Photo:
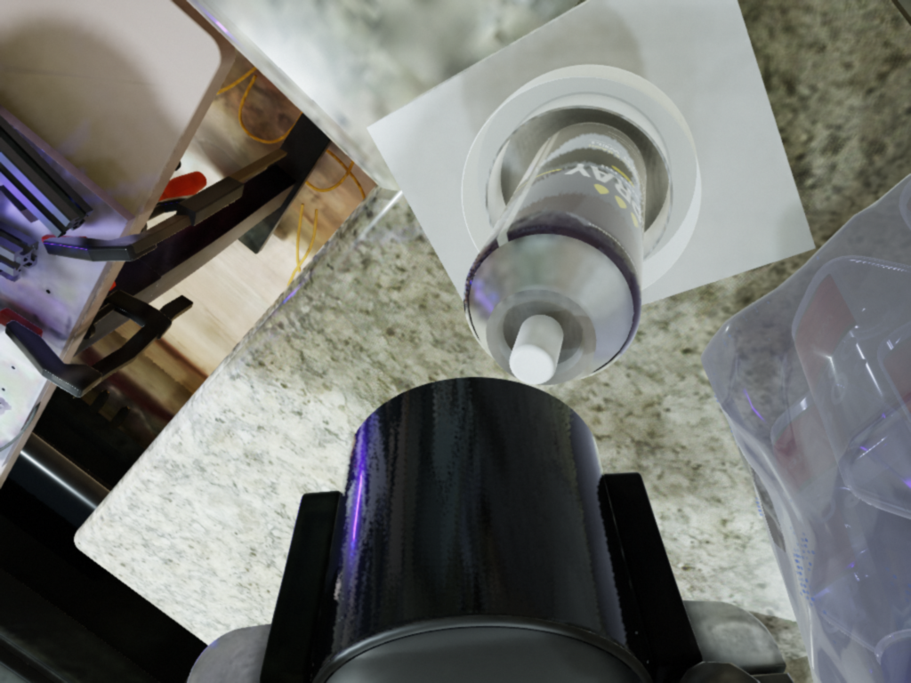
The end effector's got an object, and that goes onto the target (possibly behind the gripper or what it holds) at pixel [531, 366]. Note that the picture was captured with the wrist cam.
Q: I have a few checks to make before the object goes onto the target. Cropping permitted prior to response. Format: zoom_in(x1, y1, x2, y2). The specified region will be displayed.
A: zoom_in(180, 193, 670, 683)
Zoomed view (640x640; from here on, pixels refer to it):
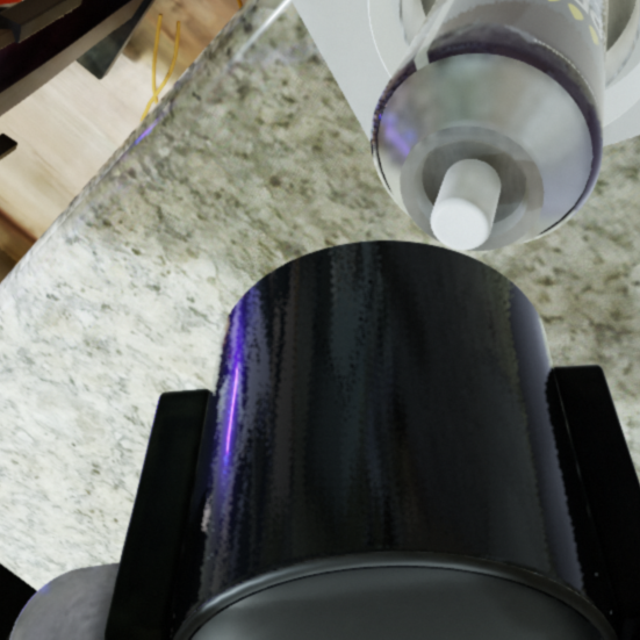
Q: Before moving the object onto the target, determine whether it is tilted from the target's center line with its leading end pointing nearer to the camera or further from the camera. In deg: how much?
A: Nearer, 1 deg
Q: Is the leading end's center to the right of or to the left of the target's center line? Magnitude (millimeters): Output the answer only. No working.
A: Left, 5.3 mm
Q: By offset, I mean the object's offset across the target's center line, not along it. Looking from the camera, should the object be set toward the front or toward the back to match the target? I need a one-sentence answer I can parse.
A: It should be set toward the front.
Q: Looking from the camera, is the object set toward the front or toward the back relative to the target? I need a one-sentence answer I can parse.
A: It is set toward the back.
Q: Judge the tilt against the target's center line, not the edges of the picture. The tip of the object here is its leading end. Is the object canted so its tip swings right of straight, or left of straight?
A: Left
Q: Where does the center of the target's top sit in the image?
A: [459, 227]
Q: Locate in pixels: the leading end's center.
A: [382, 367]
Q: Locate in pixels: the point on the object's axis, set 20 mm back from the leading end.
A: [386, 475]
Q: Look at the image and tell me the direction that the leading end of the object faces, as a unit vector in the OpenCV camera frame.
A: [0.00, -0.59, 0.81]
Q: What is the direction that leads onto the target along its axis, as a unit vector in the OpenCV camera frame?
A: [0.26, -0.50, 0.83]
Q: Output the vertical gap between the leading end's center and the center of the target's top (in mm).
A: 39.0 mm
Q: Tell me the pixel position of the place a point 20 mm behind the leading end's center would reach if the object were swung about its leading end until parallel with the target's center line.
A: [348, 464]
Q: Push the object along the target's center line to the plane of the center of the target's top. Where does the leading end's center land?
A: [428, 233]
